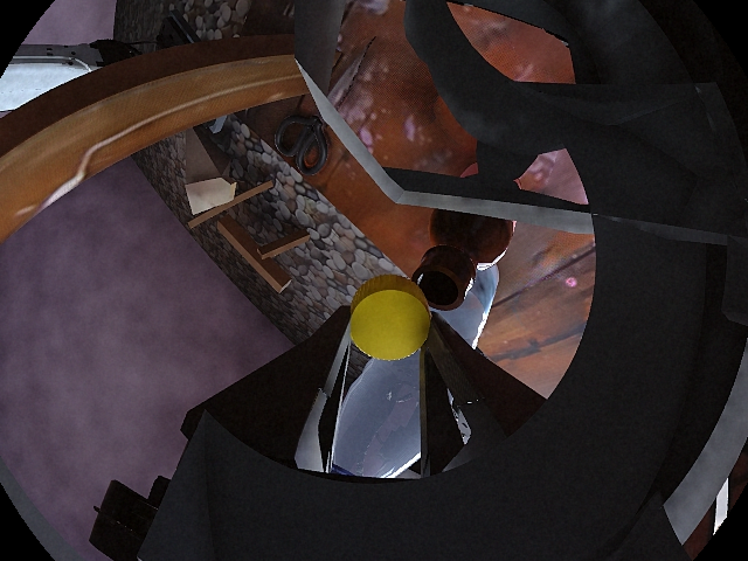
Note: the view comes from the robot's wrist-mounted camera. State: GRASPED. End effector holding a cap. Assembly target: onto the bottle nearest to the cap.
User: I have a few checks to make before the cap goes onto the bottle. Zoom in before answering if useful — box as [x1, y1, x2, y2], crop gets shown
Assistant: [300, 200, 500, 400]
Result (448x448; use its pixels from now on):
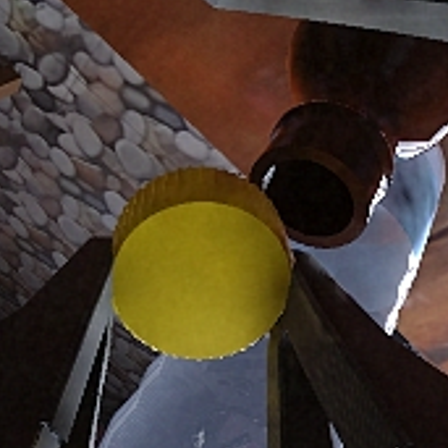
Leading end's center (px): (199, 248)
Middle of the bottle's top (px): (307, 199)
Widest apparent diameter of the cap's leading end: 173 px
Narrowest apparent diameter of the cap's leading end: 155 px
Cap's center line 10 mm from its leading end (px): (200, 274)
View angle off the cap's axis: 26°
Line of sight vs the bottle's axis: 44°
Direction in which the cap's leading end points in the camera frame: [0.02, -0.34, 0.94]
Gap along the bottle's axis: 21.0 mm
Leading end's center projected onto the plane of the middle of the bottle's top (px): (247, 180)

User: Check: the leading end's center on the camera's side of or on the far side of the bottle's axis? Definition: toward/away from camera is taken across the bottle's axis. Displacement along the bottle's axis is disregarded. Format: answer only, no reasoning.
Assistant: Far side

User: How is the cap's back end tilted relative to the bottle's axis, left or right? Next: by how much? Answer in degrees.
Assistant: Right, 18°

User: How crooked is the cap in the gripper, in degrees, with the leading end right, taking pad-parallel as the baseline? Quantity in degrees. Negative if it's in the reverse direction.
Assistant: 0

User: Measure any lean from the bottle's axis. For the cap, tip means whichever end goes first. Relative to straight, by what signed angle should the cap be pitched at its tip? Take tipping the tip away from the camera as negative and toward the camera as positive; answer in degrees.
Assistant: +31°

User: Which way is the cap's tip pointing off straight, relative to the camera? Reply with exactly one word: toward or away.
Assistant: away
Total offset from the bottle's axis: 13.0 mm
